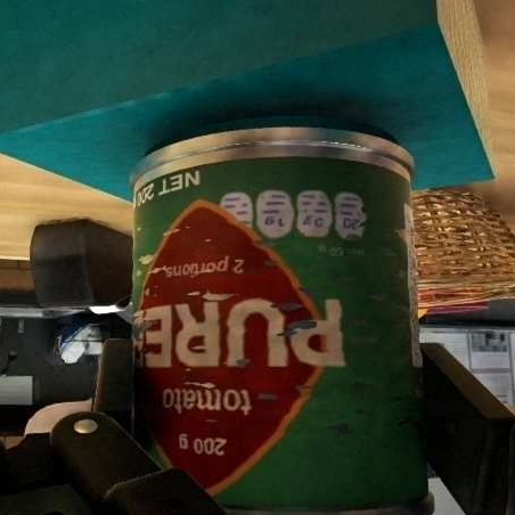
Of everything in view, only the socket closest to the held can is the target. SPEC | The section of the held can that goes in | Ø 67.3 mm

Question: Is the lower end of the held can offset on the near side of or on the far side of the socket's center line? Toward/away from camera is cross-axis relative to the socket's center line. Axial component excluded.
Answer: Near side

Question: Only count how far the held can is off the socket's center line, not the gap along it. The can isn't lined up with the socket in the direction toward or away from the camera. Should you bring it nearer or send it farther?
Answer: Farther

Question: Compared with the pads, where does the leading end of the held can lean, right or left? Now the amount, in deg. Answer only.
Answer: 0°

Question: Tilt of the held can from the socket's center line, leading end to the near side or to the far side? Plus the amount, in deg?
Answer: 1° to the far side

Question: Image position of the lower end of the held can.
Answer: [267, 177]

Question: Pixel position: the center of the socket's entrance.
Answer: [266, 162]

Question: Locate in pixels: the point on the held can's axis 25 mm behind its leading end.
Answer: [269, 278]

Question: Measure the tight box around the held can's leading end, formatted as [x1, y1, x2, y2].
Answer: [130, 125, 414, 212]

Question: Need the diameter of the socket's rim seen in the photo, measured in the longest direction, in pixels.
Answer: 258

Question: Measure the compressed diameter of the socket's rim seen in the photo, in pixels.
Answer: 77

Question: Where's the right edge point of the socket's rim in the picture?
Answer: [397, 154]

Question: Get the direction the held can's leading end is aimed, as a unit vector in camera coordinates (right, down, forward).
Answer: [0.01, -0.99, 0.16]

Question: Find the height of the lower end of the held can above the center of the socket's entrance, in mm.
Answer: 9.6

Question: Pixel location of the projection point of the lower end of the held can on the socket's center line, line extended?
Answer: [268, 196]

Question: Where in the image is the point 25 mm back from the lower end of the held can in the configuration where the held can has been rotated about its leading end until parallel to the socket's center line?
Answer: [271, 279]

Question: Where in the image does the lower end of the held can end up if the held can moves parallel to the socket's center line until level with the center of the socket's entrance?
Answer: [266, 140]
